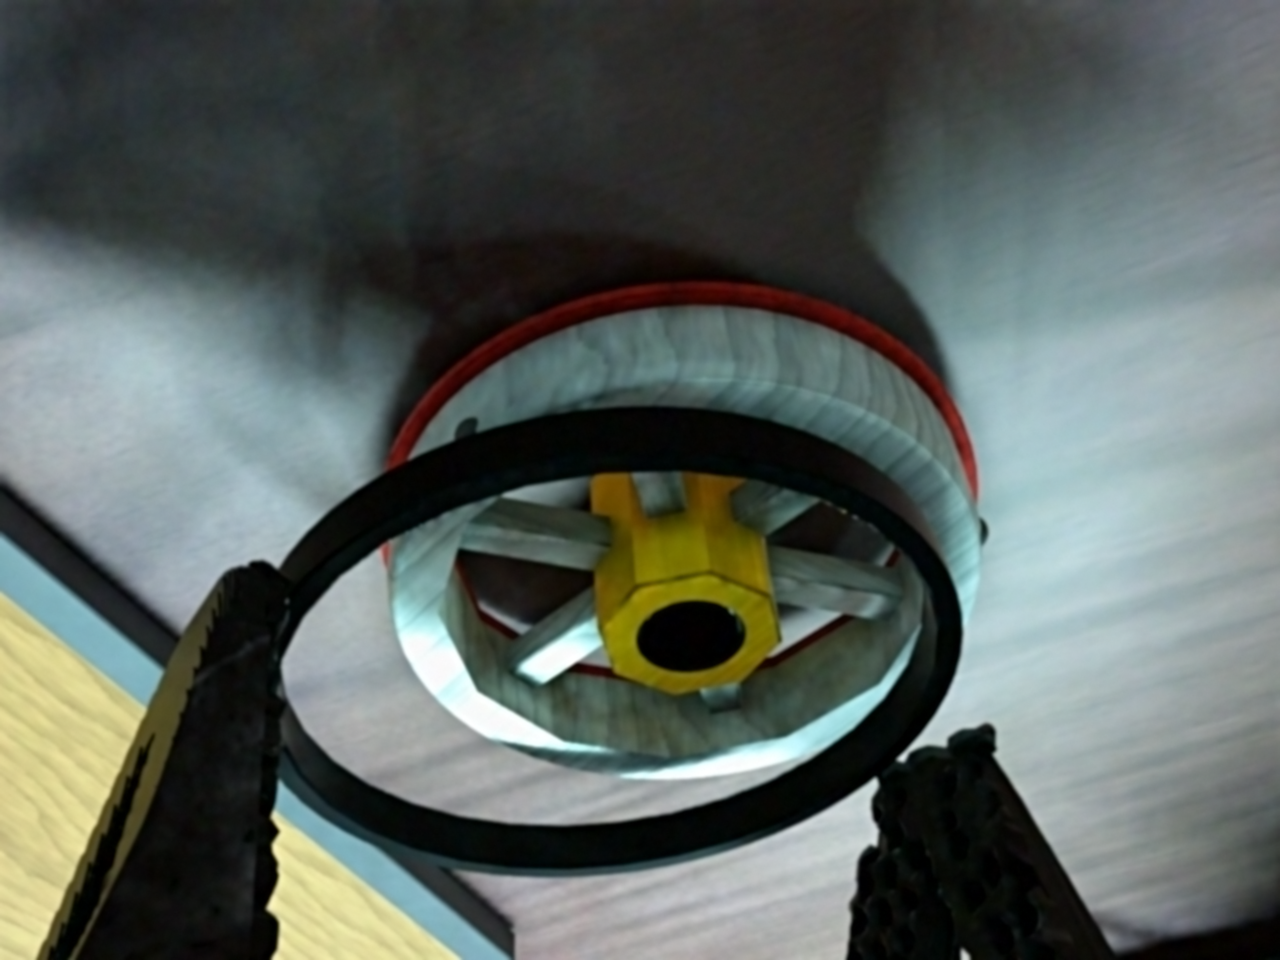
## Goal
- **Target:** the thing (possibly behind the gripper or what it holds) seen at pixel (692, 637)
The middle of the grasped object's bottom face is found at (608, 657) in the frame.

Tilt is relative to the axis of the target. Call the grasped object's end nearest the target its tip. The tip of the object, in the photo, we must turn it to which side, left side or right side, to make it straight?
right
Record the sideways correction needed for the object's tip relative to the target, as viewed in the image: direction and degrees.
Right, 4°
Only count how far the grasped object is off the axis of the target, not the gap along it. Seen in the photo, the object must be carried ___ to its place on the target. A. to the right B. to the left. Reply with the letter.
A
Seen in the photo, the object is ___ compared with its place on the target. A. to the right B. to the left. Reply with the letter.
B
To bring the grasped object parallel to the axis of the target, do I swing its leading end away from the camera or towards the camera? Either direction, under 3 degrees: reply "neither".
Away
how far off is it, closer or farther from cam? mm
closer, 2.5 mm
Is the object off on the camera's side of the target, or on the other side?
the camera's side
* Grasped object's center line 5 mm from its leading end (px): (613, 696)
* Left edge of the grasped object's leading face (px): (263, 702)
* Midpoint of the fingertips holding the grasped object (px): (628, 681)
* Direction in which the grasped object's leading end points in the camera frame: [-0.12, -0.71, 0.69]
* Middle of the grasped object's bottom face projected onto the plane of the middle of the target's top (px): (607, 629)
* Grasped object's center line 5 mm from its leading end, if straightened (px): (610, 695)
